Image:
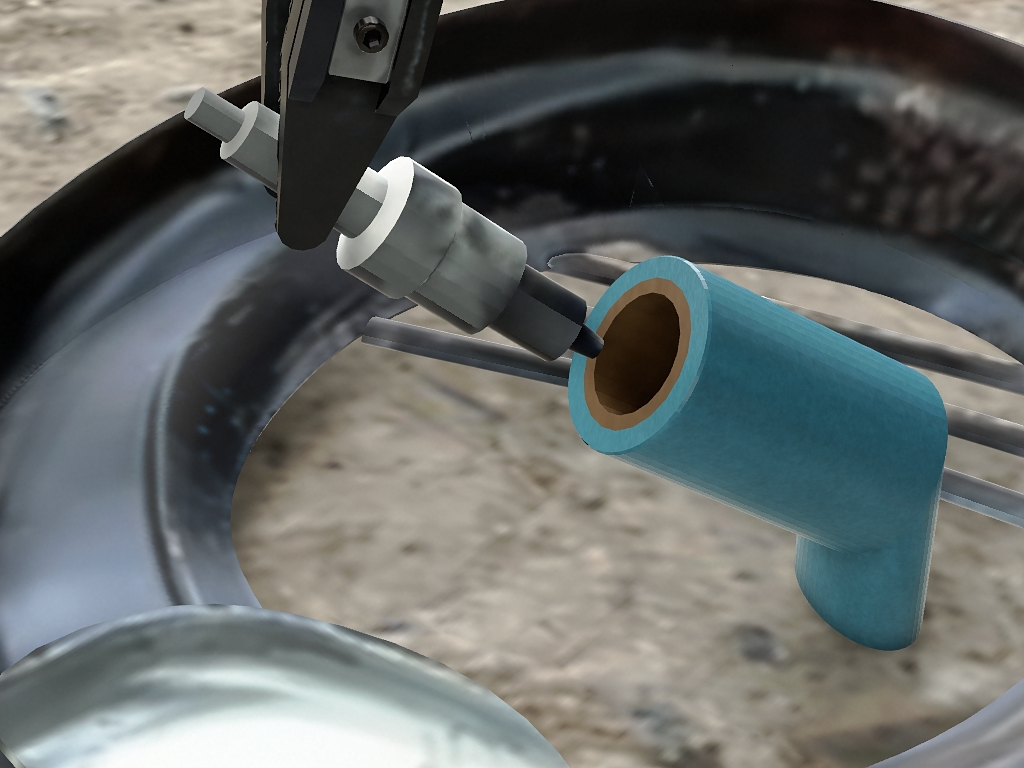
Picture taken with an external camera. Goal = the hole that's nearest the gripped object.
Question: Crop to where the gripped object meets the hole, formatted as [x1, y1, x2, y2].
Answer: [280, 80, 830, 630]
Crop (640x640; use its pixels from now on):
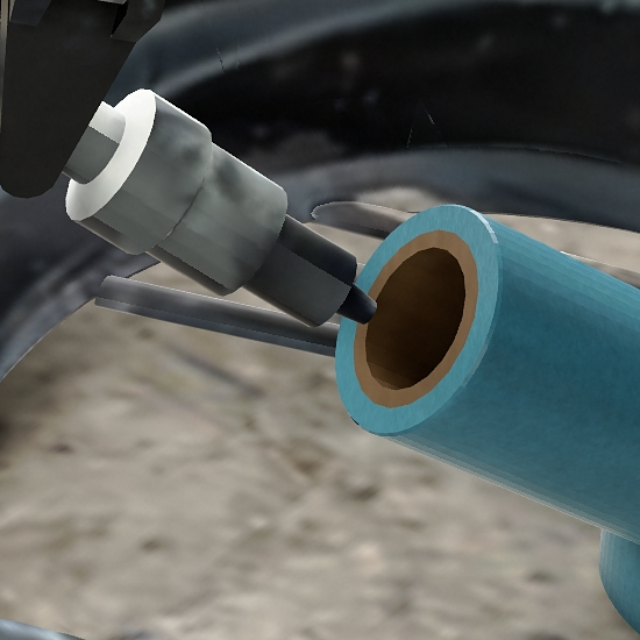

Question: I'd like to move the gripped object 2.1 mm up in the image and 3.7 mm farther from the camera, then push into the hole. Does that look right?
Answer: No. That move goes the wrong way. Tilt the gripped object's tail end 7° down in the image and 7° closer to the camera, pivoting on its leading end. Shift the gripped object 2.1 mm up in the image and 3.7 mm closer to the camera. Then push it straight in.
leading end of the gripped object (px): (368, 313)
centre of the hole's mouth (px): (414, 318)
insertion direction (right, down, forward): [0.76, 0.32, 0.56]
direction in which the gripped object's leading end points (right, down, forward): [0.77, 0.46, 0.45]
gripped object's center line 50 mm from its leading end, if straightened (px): (107, 197)
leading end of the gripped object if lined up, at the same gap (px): (387, 306)
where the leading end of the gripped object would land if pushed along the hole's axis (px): (395, 325)
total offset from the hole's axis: 4.3 mm
